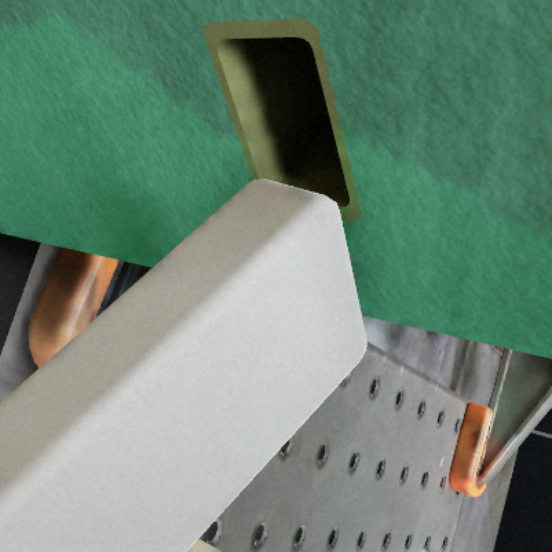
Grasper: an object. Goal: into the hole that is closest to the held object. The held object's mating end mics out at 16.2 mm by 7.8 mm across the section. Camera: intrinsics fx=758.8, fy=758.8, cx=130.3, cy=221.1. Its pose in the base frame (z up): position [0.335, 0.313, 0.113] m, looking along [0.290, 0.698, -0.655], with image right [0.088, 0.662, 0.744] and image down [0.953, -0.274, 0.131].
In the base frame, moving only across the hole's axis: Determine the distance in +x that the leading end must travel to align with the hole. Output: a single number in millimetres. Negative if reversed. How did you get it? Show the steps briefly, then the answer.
Move right ≈ -8.7 mm, along [0.58, 0.26, 0.77]
Move away from the camera ≈ 0.1 mm, along [0.70, 0.32, -0.63]
x: -8.7 × 0.58 + 0.1 × 0.7 = -5.0 mm
Final answer: -5.0
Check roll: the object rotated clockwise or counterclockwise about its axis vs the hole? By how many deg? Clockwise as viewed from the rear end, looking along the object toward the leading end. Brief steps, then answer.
Across its leading end, its midline runs from [285, 241] to [362, 268]
Matched to the hole, that would run from [284, 240] to [362, 270]
So it's rolled about 2° counterclockwise
Final answer: Counterclockwise, 2°
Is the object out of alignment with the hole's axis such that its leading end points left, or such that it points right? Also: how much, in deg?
Right, 10°
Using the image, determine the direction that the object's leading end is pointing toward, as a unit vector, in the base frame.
[-0.40, 0.89, 0.21]
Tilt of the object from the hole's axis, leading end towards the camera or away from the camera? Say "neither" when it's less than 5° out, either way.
Towards
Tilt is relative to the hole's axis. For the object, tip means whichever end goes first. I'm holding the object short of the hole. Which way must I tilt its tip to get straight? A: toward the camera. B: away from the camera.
B
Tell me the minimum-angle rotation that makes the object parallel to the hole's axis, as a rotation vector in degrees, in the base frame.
[-11, -5, 1]
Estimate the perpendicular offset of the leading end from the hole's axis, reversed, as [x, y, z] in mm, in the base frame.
[-4.9, -2.3, -6.8]
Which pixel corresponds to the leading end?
[321, 254]
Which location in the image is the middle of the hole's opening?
[284, 126]
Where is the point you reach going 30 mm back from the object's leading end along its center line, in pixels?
[35, 534]
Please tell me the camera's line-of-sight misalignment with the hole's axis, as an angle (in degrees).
46°
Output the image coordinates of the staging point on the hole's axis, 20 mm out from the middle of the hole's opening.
[161, 282]
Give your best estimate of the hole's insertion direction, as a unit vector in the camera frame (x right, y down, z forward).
[0.57, -0.65, 0.51]
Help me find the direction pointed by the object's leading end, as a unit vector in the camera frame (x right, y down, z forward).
[0.72, -0.59, 0.37]
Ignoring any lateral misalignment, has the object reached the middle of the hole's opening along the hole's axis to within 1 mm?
No
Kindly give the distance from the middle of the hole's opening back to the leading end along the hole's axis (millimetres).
9.4 mm
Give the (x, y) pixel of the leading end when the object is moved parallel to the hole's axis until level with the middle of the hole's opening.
[369, 181]
